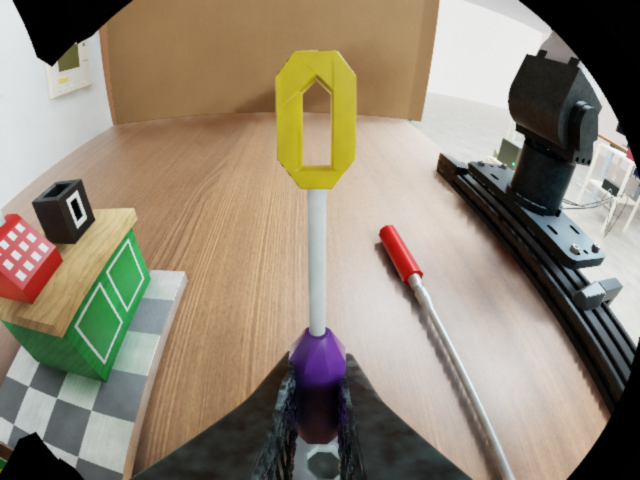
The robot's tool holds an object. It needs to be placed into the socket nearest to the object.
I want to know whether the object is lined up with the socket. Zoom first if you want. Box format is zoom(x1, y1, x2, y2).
zoom(230, 280, 430, 480)
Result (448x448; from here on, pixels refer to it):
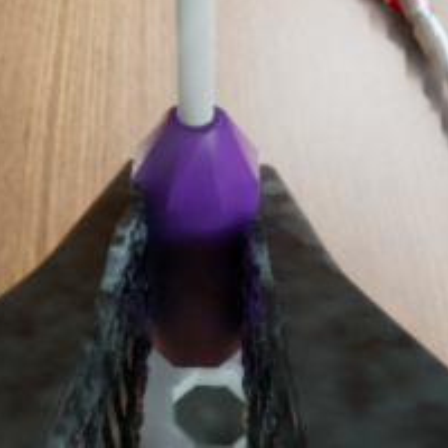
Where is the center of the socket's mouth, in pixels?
(215, 407)
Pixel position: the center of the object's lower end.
(197, 334)
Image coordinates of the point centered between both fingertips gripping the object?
(200, 195)
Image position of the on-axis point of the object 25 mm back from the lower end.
(196, 236)
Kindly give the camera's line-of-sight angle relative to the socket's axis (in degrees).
11.3
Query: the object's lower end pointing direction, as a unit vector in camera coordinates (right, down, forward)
[0.00, 0.93, 0.36]
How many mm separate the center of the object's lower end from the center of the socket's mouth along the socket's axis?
Hard to tell when looking along the axis: roughly 19 to 34 mm. A look from the side would help.
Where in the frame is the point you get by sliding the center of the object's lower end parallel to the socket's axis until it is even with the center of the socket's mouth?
(190, 377)
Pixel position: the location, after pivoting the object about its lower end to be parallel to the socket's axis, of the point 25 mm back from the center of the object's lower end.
(206, 279)
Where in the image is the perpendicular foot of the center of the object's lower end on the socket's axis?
(229, 371)
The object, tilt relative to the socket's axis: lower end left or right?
Right
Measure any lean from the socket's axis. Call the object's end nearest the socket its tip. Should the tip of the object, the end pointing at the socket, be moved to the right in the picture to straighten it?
No
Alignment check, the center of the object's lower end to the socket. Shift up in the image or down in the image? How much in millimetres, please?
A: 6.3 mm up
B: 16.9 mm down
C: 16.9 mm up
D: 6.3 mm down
D
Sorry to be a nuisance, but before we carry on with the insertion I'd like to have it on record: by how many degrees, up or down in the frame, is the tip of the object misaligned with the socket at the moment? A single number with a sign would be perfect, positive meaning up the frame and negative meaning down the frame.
-15.4°
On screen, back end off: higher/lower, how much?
Higher, 15.4°
